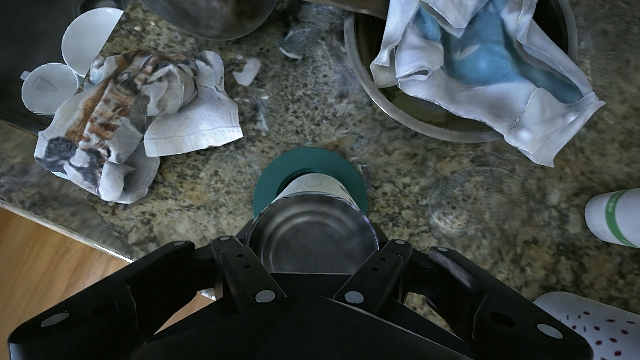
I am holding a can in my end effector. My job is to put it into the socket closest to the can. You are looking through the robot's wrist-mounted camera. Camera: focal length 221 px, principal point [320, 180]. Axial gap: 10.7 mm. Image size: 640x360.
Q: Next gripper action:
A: Swing the can's back end 15.1 degrees up in the image, pivoting on its lower end. Move the can 6 mm left and 6 mm up in the image. Then slide it straight in.

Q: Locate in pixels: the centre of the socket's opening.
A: [310, 202]

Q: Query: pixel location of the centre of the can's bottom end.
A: [315, 208]

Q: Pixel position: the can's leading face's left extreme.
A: [279, 208]

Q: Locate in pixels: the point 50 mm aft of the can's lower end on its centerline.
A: [314, 223]

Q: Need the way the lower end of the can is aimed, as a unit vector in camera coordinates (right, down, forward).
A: [0.00, -0.12, 0.99]

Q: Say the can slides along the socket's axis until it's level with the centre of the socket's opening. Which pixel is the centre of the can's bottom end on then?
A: [315, 208]
